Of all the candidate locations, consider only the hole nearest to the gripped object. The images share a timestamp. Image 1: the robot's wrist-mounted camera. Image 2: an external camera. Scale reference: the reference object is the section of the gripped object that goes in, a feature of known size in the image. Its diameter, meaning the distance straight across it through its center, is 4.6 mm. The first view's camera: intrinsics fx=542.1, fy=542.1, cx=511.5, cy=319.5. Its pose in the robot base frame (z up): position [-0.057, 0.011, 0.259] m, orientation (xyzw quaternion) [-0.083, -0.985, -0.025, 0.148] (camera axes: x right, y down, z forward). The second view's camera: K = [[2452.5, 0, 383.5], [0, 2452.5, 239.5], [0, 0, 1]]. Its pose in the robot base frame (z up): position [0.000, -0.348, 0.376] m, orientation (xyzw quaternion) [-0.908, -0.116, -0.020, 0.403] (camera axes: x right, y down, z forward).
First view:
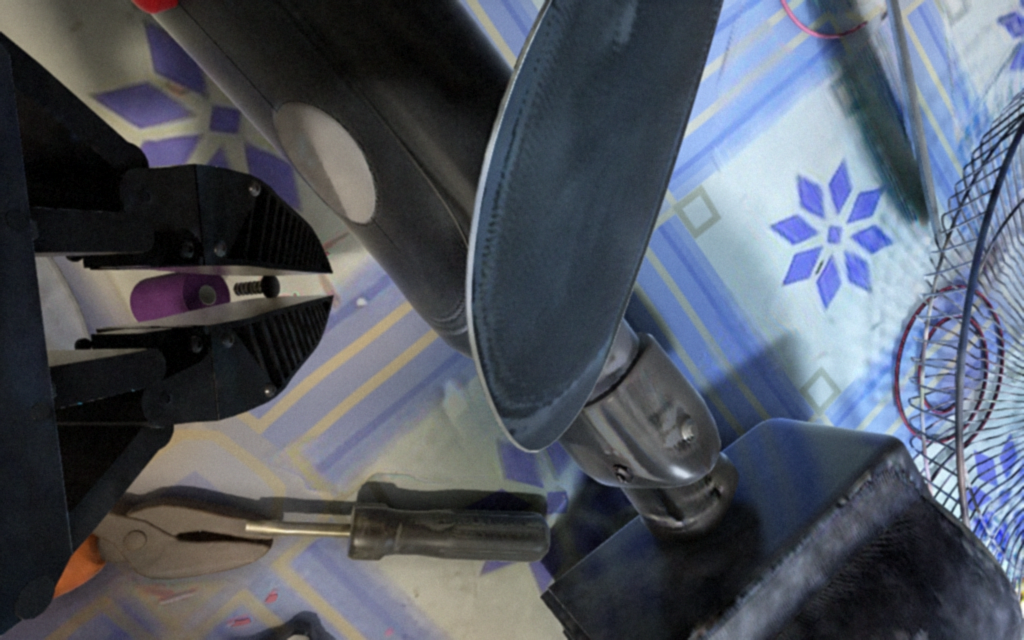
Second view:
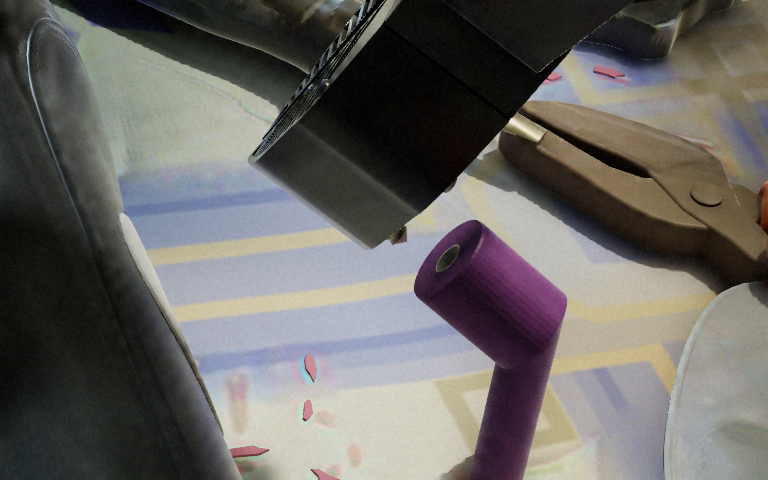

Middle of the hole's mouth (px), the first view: (207, 295)
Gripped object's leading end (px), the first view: (233, 289)
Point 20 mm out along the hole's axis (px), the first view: (254, 286)
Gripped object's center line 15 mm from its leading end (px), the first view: (272, 286)
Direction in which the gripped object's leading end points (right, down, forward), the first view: [-0.98, 0.07, 0.20]
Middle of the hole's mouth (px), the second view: (447, 258)
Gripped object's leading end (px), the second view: (407, 241)
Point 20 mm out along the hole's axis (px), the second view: (373, 195)
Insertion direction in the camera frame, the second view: [0.72, 0.60, 0.34]
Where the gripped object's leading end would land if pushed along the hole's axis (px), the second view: (437, 266)
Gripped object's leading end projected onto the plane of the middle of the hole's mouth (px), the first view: (214, 293)
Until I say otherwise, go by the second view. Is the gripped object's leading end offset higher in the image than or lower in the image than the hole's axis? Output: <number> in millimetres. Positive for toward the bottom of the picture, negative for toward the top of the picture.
2.6
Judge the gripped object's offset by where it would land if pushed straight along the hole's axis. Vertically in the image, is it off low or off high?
Low
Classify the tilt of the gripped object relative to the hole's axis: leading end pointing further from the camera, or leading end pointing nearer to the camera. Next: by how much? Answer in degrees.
Nearer, 7°
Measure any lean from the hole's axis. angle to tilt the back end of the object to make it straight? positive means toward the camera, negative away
+7°
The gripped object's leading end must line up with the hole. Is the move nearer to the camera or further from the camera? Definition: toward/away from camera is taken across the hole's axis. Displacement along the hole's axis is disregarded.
Nearer
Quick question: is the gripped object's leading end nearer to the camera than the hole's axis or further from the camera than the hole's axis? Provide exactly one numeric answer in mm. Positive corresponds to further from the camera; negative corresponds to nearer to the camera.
1.4
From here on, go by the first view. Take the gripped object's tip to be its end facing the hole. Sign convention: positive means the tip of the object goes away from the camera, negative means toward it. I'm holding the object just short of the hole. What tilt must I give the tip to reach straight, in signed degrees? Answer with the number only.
6
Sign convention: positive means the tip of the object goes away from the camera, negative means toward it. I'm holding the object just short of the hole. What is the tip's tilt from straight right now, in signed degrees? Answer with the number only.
-6
